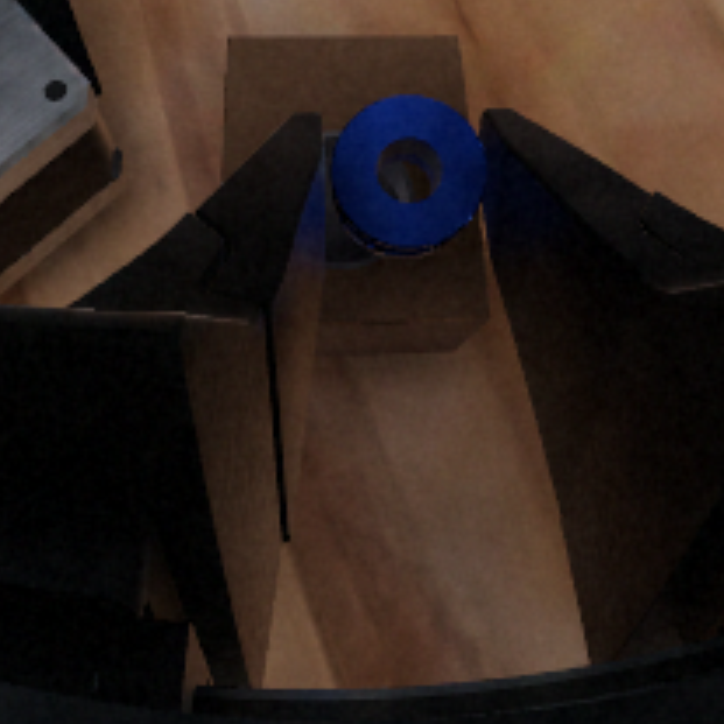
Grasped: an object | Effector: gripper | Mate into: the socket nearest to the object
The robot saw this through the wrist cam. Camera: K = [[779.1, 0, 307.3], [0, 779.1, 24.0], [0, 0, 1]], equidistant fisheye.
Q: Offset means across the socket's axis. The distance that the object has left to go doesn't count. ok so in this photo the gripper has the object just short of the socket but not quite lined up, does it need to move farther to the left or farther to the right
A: farther to the left
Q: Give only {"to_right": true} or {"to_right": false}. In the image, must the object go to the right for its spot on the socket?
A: {"to_right": false}
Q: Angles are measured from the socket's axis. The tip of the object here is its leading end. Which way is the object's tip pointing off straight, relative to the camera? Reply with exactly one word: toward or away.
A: away
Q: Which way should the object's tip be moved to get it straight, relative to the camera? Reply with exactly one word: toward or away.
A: toward
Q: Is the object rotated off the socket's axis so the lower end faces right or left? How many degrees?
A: right, 1°
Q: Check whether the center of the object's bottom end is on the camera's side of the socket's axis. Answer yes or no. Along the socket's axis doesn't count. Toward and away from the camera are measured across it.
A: yes
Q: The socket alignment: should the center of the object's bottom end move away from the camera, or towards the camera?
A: away
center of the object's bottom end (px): (402, 190)
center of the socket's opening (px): (340, 197)
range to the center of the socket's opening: 12.9 cm
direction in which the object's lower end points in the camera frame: [0.05, 0.39, 0.92]
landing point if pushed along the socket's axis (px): (389, 226)
